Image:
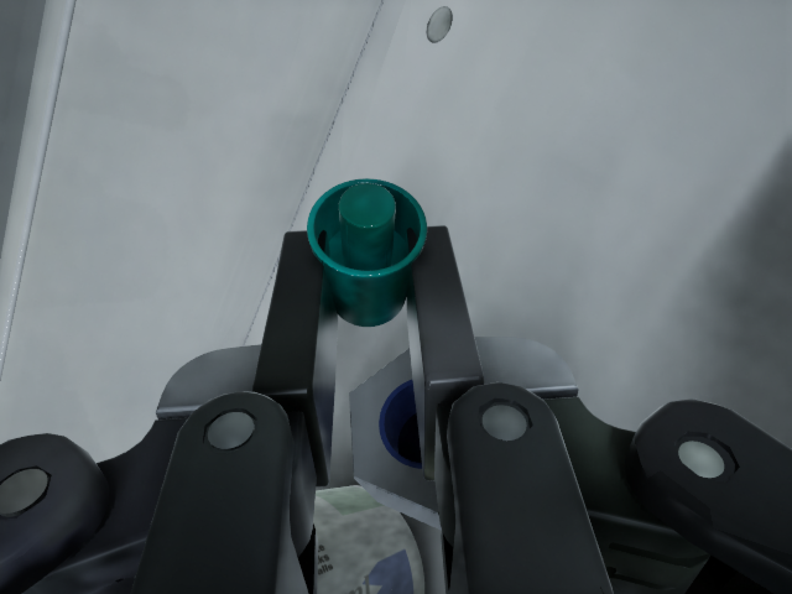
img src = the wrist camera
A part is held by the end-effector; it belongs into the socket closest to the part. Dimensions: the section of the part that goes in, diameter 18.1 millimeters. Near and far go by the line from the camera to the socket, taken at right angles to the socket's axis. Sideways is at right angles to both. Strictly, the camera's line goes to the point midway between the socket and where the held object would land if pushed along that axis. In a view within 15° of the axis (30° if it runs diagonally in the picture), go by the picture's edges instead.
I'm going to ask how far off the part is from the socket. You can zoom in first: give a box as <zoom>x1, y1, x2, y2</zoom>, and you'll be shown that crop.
<zoom>150, 104, 640, 594</zoom>
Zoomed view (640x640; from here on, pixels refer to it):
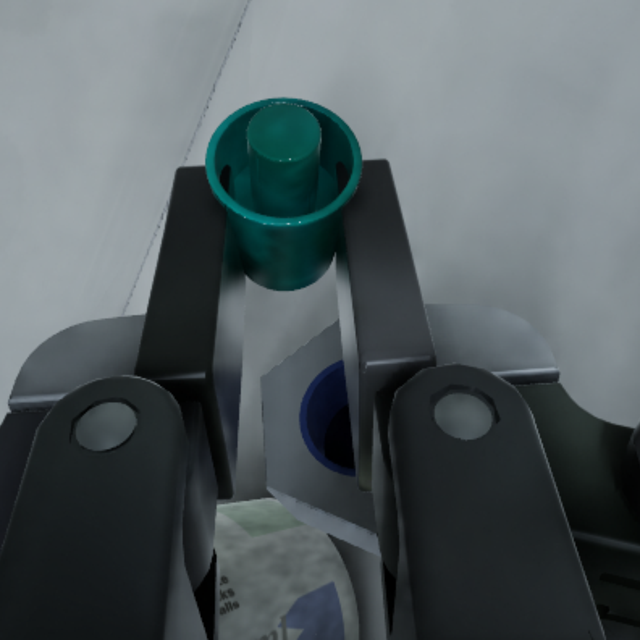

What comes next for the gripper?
Swing the part's rear end 11° to the left and 9° further from the camera, pivoting on its leading end. Move the part 0.7 mm to the right and 17.5 mm nearer to the camera. Then slide it straight in.

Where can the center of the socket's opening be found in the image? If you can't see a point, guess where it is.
x=360, y=413

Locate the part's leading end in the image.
x=284, y=246

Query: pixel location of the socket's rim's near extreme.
x=381, y=464

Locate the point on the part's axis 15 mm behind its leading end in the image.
x=284, y=192

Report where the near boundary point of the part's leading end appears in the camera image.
x=301, y=290

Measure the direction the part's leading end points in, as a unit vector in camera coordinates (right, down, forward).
[-0.04, 0.47, 0.88]

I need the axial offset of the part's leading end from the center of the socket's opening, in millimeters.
29.1 mm

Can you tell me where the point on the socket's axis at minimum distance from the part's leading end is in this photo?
x=330, y=341

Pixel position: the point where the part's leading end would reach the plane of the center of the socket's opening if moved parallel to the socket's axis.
x=321, y=331

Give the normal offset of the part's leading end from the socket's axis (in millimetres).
17.6 mm
